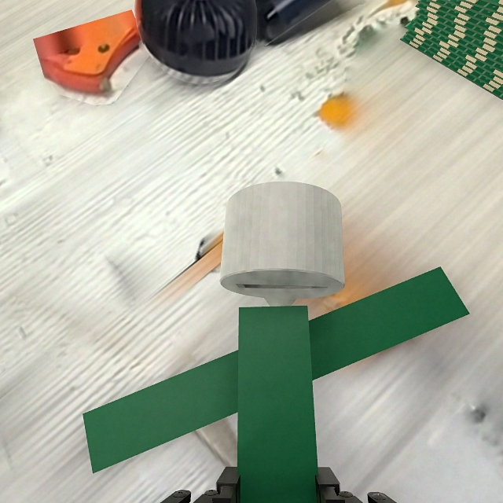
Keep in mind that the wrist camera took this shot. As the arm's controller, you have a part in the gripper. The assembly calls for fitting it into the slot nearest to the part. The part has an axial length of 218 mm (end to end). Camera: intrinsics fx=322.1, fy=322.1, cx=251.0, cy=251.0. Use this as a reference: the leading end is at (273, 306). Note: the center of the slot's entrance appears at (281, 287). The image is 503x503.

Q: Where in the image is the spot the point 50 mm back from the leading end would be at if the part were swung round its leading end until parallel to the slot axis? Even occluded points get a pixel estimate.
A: (269, 431)
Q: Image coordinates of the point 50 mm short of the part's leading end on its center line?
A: (276, 432)
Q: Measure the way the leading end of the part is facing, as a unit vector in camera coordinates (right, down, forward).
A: [0.00, -0.94, 0.34]
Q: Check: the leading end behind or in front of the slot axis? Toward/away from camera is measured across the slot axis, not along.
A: Behind
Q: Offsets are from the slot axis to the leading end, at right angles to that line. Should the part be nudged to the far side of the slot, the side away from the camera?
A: No
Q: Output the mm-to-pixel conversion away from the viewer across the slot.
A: 0.5
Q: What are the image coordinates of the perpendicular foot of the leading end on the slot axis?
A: (280, 304)
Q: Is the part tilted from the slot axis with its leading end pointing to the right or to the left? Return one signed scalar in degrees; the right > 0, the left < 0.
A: -3
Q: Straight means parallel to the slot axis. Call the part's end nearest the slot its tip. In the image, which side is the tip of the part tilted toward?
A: Left
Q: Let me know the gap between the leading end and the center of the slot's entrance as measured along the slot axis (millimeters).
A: 7.5 mm
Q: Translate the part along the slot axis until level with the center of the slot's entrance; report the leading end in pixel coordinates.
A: (273, 290)
